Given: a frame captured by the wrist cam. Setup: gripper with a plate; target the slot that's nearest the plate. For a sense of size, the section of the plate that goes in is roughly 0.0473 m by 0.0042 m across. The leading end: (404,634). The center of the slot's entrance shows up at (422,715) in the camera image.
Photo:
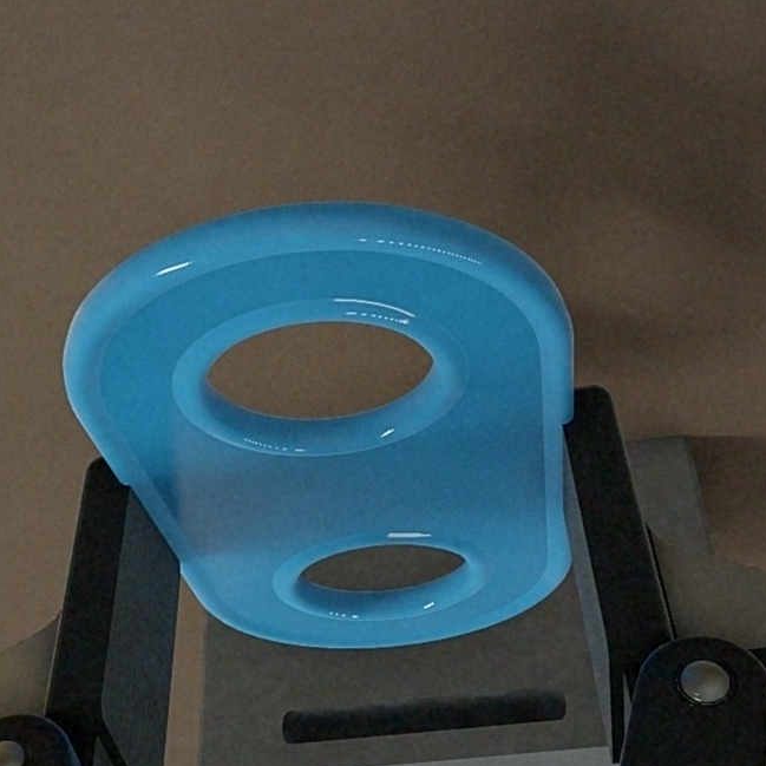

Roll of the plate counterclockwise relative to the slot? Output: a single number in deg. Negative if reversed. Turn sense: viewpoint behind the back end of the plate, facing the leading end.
+1
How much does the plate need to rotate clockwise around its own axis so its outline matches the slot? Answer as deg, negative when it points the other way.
+1
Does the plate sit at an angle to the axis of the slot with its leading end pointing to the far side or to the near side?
far side
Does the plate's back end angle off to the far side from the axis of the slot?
no
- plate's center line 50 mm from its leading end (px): (357,493)
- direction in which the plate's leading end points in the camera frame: [0.15, 0.49, 0.86]
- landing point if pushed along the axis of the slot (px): (424,716)
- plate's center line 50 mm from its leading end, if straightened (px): (357,444)
